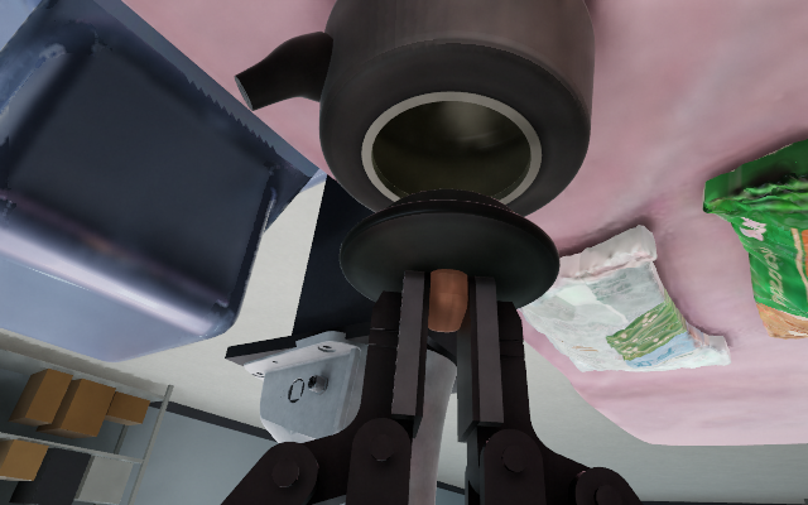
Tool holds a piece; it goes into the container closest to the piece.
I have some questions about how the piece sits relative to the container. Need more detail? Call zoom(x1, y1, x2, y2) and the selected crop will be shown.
zoom(280, 0, 630, 350)
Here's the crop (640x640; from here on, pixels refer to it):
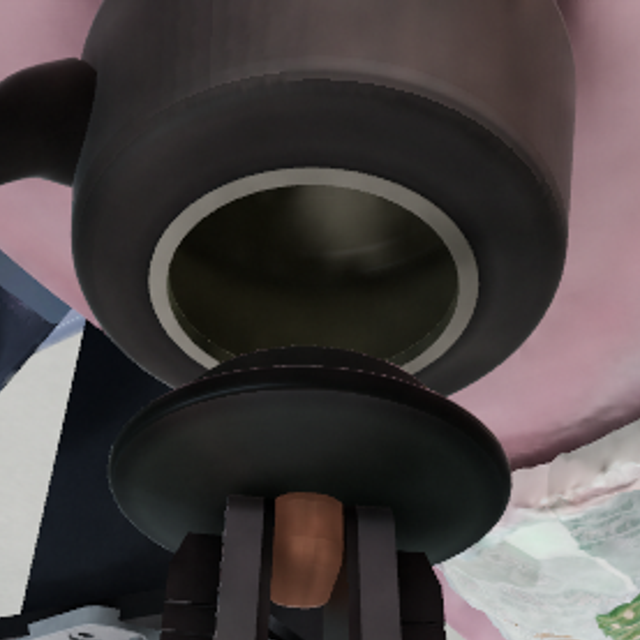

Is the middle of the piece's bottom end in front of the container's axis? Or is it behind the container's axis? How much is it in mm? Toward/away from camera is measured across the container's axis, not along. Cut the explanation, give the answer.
In front, 2.7 mm

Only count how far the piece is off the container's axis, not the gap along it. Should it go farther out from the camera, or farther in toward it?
Farther out from the camera, 2.7 mm.

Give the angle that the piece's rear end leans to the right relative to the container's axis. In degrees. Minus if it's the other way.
0

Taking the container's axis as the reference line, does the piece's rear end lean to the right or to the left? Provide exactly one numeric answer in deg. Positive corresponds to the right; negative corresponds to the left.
0

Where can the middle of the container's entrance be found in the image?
[310, 300]

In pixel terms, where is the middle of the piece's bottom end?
[307, 429]

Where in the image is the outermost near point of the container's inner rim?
[315, 184]

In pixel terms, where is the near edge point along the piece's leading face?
[312, 344]

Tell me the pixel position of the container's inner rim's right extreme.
[458, 304]

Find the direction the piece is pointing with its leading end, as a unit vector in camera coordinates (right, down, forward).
[0.08, -0.85, 0.53]

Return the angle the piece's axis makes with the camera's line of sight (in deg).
56°

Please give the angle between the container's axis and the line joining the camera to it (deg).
48°

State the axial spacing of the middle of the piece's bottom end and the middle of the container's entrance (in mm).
29.9 mm

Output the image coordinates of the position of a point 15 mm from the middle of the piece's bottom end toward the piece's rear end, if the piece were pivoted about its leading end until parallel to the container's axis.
[303, 512]

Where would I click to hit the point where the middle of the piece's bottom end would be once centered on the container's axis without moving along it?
[303, 438]

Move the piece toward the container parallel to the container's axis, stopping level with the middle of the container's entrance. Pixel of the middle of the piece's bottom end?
[314, 289]
